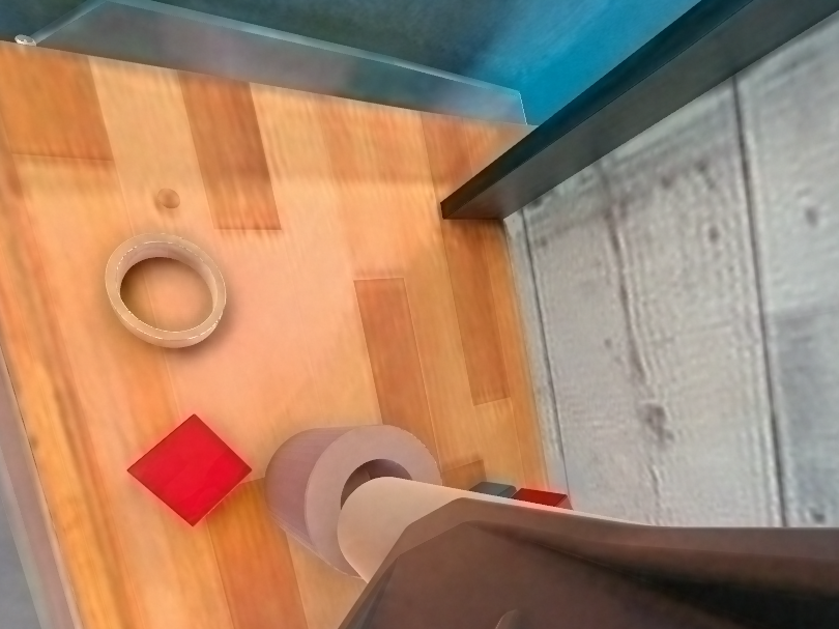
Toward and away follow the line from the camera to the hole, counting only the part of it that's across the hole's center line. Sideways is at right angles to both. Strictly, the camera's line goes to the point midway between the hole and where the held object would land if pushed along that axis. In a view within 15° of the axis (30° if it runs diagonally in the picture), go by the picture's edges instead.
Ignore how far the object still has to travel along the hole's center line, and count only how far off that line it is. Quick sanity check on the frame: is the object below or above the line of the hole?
Below
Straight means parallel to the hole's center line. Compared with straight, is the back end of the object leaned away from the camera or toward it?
Toward the camera
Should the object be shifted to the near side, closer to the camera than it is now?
No
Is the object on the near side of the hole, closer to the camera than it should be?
Yes
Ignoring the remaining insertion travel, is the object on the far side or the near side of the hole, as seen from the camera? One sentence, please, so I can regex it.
It is on the near side.
